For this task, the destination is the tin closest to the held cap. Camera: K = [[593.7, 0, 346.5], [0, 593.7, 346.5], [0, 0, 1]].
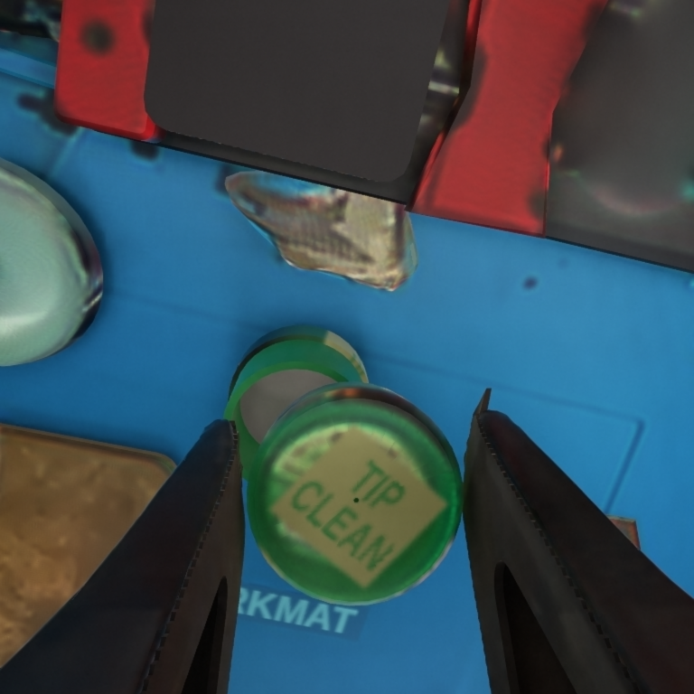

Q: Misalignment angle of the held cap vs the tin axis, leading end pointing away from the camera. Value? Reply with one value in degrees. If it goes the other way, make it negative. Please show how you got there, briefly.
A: Leading end at [351, 473]
10 mm back along its center line: [353, 488]
If it were straight, that would be at [354, 507]
The difference has a component of 17.5 px towards the camera
At about 6.13 px/mm, that's 17.5 / 6.13 = 2.9 mm
Its tail end leans asin(2.9 / 10) = 17° that way, so its leading end points away from the camera
Answer: 17

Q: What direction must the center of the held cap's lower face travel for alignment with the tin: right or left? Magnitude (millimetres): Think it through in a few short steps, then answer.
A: Leading end at [351, 473], tin at [297, 432]
Gap along the axis ≈ 9.6 mm
Pushed straight on, it lands at [348, 447]
Its miss has a component of 51.2 px right
Scale that way ≈ 5.68 px/mm
Offset = 51.2 / 5.68 = 9.0 mm
Answer: left, 9.0 mm

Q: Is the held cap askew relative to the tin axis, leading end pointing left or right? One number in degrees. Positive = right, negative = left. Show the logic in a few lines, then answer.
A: Leading end at [351, 473]
10 mm back along its center line: [353, 488]
If it were straight, that would be at [354, 507]
The difference has a component of 0.5 px left
At about 6.89 px/mm, that's 0.5 / 6.89 = 0.1 mm
Its tail end leans asin(0.1 / 10) = 1° that way, so its leading end points right
Answer: 1

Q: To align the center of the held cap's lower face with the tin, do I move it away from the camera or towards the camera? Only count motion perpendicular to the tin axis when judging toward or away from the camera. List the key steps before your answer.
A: Leading end at [351, 473], tin at [297, 432]
Gap along the axis ≈ 9.6 mm
Pushed straight on, it lands at [348, 447]
Its miss has a component of 15.1 px away from the camera
Scale that way ≈ 5.2 px/mm
Offset = 15.1 / 5.2 = 2.9 mm
Answer: towards
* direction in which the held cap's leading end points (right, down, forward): [-0.03, 0.01, 1.00]
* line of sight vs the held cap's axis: 12°
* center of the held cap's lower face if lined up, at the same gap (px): [294, 458]
